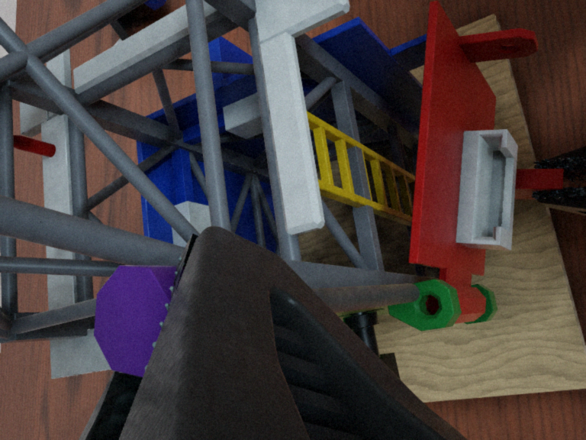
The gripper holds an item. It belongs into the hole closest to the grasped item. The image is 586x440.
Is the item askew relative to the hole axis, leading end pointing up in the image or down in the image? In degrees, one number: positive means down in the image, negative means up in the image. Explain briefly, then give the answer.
Leading end at (416, 292)
50 mm back along its center line: (351, 298)
If it were straight, that would be at (353, 289)
The difference has a component of 9.0 px down in the image
At about 4.0 px/mm, that's 9.0 / 4.0 = 2.2 mm
Its tail end leans asin(2.2 / 50) = 3° that way, so its leading end points up in the image
Final answer: -3
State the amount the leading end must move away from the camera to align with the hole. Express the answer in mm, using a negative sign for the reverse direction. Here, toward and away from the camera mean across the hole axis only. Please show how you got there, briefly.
Leading end at (416, 292), hole at (427, 305)
Gap along the axis ≈ 3.0 mm
Pushed straight in, it lands at (419, 292)
Its miss has a component of 7.7 px away from the camera
Scale that way ≈ 2.93 px/mm
Offset = 7.7 / 2.93 = 2.6 mm
Final answer: -2.6
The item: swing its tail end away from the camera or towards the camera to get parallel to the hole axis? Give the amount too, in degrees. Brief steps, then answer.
If it were straight, the item would be seen about 18° from end-on
It's seen about 19° from end-on
Its tail end leans 19 - 18 = 1° away from the camera, so its leading end points towards the camera
Final answer: 1 degree towards
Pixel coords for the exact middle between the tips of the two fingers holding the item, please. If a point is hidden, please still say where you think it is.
(191, 302)
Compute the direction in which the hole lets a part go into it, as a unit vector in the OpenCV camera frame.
[0.52, 0.13, 0.85]
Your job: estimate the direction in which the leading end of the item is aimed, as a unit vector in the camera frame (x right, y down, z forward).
[0.52, 0.08, 0.85]
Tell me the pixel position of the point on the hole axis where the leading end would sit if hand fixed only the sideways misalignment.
(424, 305)
